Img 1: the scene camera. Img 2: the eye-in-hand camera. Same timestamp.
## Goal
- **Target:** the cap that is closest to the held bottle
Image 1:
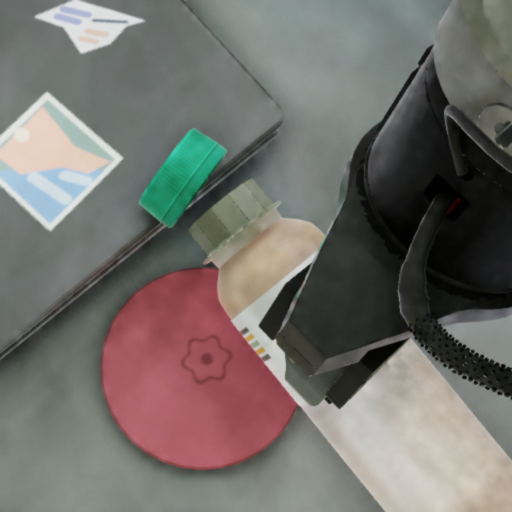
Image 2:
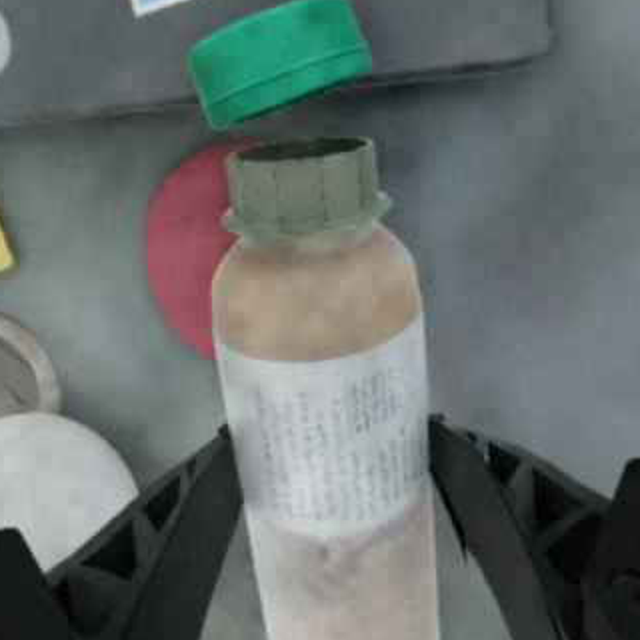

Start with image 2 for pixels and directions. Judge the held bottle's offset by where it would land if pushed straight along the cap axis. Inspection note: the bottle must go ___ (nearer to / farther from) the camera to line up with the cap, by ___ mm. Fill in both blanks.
Farther from, 4 mm
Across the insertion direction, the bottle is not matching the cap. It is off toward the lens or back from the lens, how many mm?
Toward the lens, 4 mm.
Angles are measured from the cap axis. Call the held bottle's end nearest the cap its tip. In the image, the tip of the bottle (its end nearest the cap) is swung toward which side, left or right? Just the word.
right
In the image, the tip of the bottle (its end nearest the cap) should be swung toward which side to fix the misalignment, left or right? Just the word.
left
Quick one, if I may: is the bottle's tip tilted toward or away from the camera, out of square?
Toward
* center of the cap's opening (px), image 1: [199, 189]
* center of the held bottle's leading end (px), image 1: [220, 205]
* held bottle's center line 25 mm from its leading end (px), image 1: [258, 251]
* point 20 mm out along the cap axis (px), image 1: [237, 218]
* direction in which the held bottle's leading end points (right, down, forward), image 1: [-0.63, -0.77, 0.03]
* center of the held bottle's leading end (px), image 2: [300, 148]
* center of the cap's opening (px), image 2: [294, 100]
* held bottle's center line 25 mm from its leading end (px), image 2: [311, 247]
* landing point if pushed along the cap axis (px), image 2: [283, 104]
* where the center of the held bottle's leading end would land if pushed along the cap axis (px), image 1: [199, 189]
